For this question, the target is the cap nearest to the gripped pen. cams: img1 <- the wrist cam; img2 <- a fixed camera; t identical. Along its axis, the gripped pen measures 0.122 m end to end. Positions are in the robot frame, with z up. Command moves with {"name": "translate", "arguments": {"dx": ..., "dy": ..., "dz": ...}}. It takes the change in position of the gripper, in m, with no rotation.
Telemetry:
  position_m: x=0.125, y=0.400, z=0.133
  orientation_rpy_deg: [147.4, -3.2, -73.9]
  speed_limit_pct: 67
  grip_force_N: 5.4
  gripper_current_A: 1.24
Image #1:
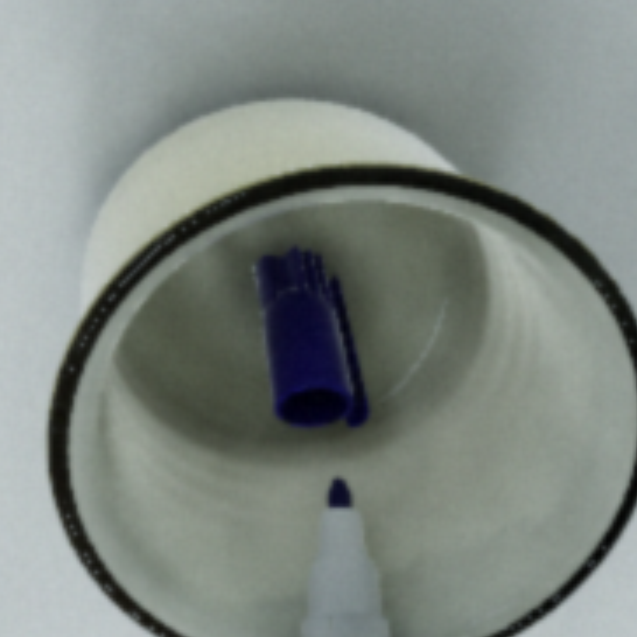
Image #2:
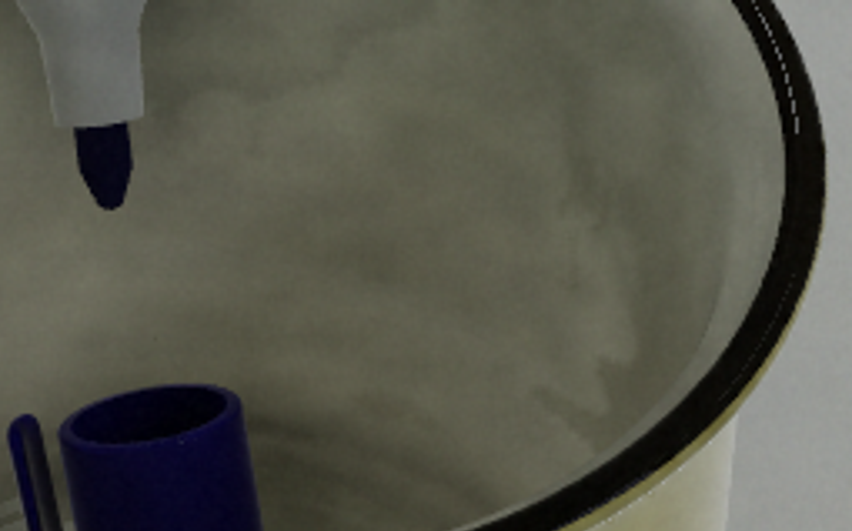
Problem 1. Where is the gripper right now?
x=0.125, y=0.400, z=0.133
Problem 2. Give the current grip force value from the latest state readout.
5.4 N
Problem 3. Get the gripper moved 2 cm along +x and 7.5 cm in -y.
{"name": "translate", "arguments": {"dx": 0.020, "dy": -0.075, "dz": 0.000}}
